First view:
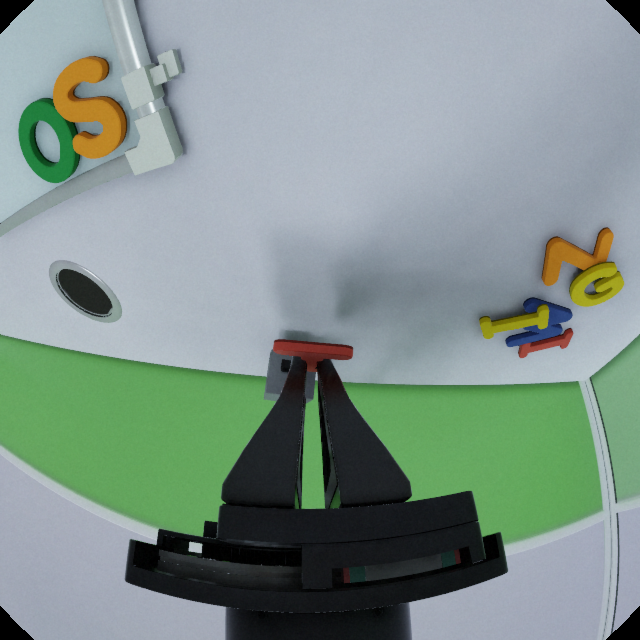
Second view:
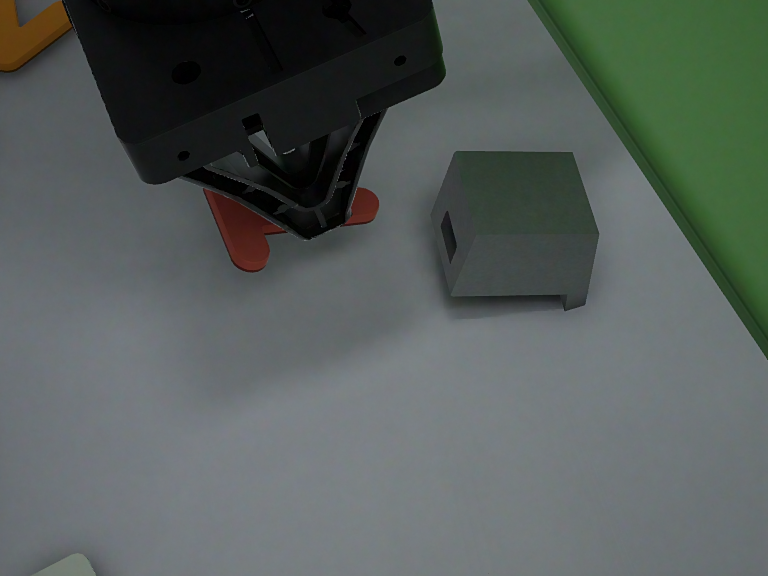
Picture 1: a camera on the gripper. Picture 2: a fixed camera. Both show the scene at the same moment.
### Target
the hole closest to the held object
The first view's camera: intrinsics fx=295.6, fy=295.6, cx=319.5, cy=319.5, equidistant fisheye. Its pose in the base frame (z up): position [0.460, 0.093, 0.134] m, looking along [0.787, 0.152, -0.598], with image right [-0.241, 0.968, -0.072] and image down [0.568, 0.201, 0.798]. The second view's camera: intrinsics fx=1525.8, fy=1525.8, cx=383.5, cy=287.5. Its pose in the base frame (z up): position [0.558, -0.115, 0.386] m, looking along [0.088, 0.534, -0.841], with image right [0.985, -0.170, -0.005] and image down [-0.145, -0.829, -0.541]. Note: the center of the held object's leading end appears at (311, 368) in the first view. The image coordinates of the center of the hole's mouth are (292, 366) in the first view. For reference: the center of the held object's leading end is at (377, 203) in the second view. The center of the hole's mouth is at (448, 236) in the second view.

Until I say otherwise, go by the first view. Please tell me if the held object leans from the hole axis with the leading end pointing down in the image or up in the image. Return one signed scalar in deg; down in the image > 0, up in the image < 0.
-2.4

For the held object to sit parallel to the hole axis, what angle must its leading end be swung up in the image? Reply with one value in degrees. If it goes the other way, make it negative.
-2.4

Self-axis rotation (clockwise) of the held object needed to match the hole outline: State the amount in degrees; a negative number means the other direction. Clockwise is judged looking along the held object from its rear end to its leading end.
0.6

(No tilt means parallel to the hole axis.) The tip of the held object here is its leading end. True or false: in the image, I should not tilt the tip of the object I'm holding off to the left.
False

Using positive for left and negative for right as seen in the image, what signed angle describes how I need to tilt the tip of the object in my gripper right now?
10.6°

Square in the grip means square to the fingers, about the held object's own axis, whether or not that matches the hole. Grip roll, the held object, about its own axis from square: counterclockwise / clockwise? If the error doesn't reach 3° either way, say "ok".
Clockwise

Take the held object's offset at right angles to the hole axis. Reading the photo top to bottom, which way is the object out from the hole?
Toward the bottom

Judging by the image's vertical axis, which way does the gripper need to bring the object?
Up
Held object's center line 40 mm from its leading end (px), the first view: (312, 349)
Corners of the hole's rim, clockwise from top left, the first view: (281, 359), (303, 362), (302, 374), (280, 371)
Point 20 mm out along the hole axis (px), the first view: (297, 358)
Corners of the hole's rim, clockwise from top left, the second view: (447, 208), (457, 246), (450, 264), (440, 225)
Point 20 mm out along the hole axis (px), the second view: (375, 236)
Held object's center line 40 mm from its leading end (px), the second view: (232, 219)
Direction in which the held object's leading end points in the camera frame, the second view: [0.90, -0.13, 0.42]
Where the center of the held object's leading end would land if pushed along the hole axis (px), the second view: (446, 203)
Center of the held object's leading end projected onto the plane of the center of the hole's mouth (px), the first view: (305, 375)

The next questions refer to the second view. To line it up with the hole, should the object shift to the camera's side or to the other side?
the camera's side

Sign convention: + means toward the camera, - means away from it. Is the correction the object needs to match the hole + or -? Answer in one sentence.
The correction is +.
